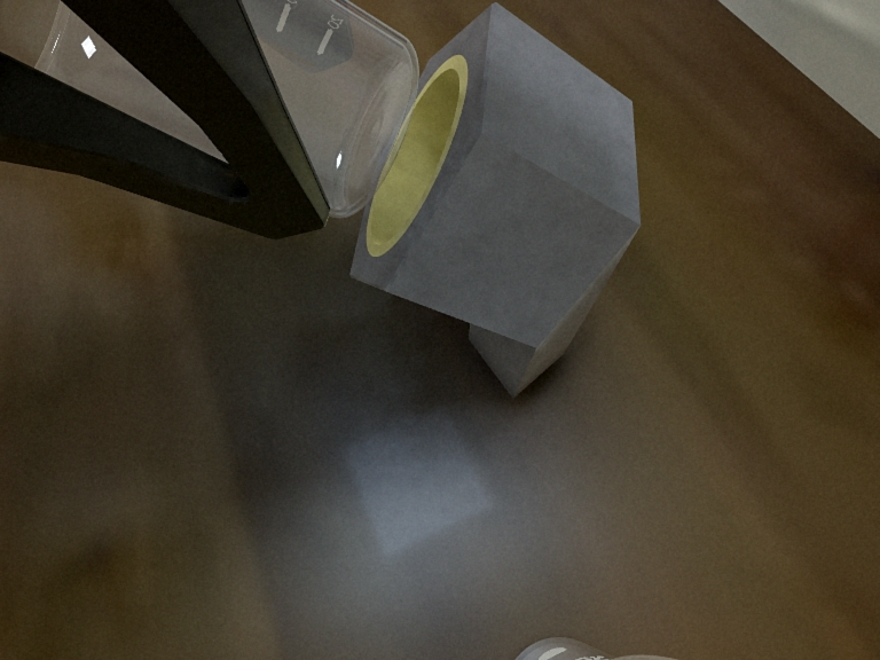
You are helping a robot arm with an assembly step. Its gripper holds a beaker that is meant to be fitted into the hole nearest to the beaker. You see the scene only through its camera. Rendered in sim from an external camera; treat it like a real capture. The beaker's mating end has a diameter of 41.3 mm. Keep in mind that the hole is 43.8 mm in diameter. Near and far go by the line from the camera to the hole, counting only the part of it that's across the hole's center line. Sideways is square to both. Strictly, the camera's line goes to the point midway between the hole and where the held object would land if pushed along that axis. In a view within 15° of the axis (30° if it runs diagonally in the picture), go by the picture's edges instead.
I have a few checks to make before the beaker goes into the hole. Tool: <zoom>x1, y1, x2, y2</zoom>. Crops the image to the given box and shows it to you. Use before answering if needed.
<zoom>210, 0, 590, 380</zoom>
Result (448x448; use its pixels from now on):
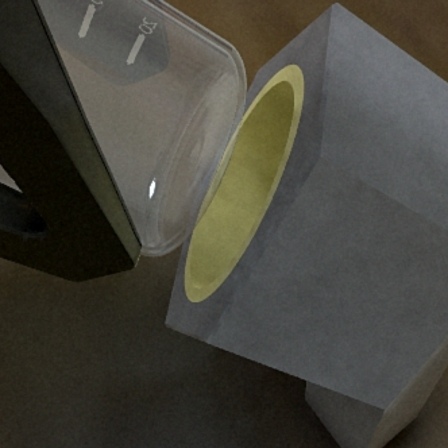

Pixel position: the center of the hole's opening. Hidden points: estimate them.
(236, 187)

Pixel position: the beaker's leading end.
(200, 162)

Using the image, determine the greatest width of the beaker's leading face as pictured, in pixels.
209 px

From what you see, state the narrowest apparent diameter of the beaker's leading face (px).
56 px

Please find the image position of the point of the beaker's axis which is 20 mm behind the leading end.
(99, 111)

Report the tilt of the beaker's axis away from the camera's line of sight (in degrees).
74.5°

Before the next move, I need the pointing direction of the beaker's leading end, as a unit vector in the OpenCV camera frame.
[0.83, 0.26, 0.49]

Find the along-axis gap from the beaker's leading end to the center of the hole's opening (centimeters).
0.91 cm

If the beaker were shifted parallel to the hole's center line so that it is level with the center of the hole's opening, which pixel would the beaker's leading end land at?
(241, 184)

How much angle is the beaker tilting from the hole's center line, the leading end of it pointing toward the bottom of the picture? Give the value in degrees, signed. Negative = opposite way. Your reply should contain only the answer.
-0.5

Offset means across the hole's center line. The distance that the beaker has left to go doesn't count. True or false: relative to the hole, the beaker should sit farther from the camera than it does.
True

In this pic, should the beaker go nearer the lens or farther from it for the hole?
Farther

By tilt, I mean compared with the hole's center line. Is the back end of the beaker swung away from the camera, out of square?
No

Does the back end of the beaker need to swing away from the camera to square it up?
Yes
